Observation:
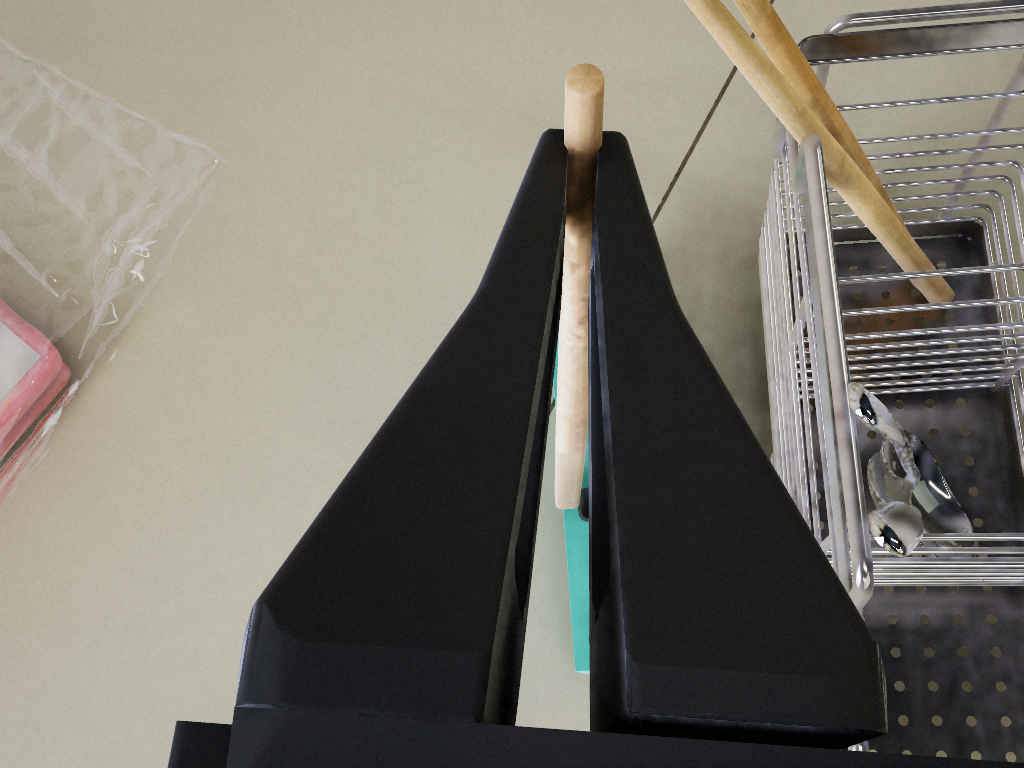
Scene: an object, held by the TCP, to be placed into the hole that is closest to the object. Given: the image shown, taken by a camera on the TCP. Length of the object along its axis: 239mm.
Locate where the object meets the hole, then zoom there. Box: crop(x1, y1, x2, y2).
crop(490, 430, 640, 580)
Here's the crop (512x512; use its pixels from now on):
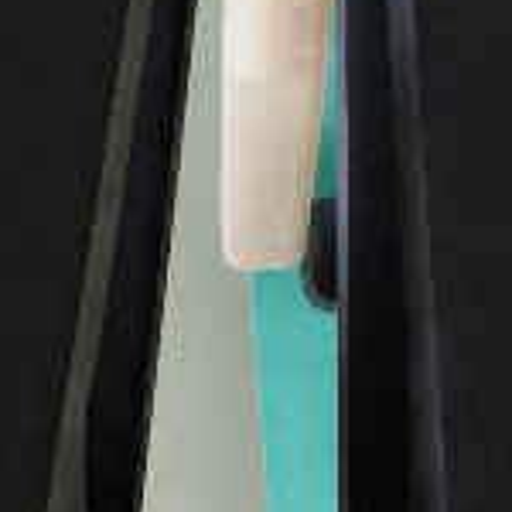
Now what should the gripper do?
Tilt the object's upper end 7° left, pivoting on its bottom. Shift the object 9.6 mm right and 2.0 mm down in the image. Then guide it straight in.
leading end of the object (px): x=263, y=230
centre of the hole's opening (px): x=359, y=252
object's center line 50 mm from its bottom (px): x=268, y=118
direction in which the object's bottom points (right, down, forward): [0.05, 0.31, 0.95]
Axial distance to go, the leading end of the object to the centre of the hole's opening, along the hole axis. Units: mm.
Unclear from nearly end-on: roughly 0 to 11 mm. A side view would settle it.
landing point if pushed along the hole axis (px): x=265, y=235
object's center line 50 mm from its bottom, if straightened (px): x=200, y=122
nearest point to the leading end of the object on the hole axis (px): x=356, y=247
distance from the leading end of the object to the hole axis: 9.8 mm
